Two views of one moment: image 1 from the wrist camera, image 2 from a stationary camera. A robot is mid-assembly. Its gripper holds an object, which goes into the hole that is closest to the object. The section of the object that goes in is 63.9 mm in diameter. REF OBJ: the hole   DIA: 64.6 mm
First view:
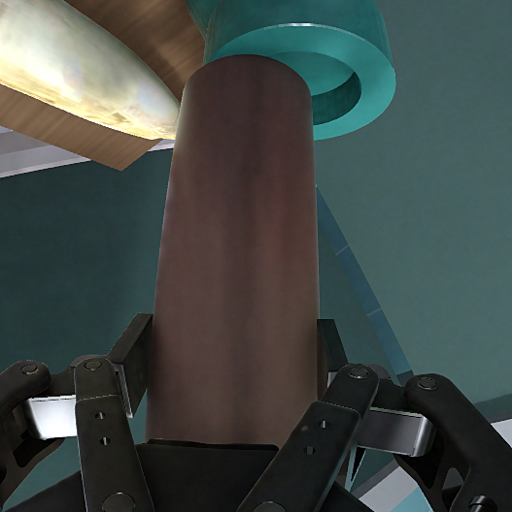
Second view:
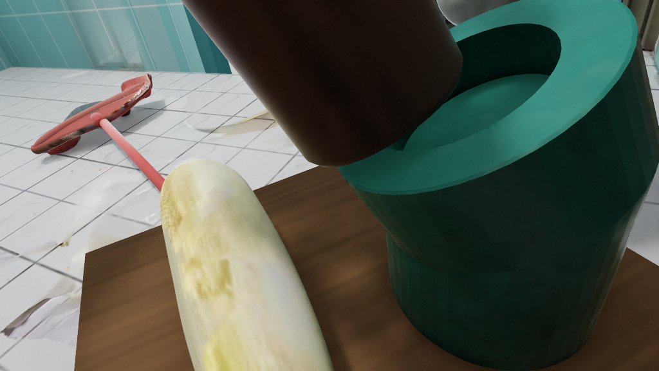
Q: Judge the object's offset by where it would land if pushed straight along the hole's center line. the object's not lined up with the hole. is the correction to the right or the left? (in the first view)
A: to the right
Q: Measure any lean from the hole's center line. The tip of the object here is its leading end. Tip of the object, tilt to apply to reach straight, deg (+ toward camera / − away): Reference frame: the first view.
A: 6°
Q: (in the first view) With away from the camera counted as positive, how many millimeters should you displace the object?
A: 2.3 mm
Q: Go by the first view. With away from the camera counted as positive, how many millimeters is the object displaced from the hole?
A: -2.3 mm
